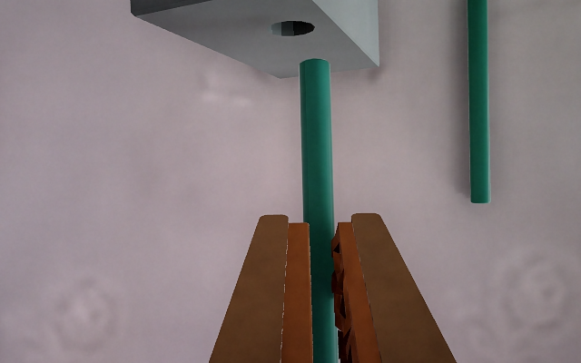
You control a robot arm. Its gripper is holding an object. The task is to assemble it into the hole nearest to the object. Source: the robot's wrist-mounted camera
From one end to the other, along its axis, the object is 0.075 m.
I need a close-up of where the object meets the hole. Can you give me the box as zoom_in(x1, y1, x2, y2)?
zoom_in(110, 0, 460, 350)
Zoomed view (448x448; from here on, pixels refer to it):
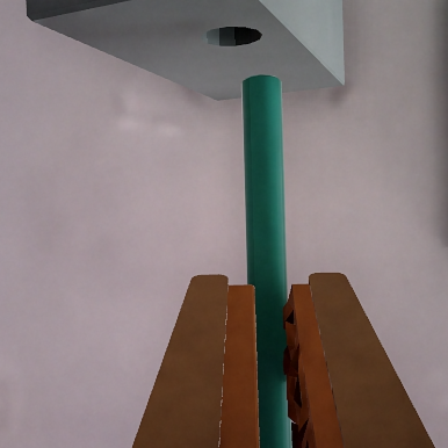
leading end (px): (261, 79)
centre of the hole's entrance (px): (231, 36)
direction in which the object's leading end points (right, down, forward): [-0.03, -1.00, 0.03]
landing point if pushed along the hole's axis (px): (259, 15)
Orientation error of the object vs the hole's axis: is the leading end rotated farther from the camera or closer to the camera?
farther
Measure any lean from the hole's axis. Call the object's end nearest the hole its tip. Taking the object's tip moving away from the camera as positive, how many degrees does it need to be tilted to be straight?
-4°
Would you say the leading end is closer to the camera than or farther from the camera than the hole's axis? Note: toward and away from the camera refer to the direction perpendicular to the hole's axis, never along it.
closer
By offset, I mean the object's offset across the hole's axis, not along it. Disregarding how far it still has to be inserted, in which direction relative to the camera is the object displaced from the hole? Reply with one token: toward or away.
toward
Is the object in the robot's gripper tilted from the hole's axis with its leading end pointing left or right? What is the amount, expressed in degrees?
0°
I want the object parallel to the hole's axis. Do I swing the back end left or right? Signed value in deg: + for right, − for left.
0
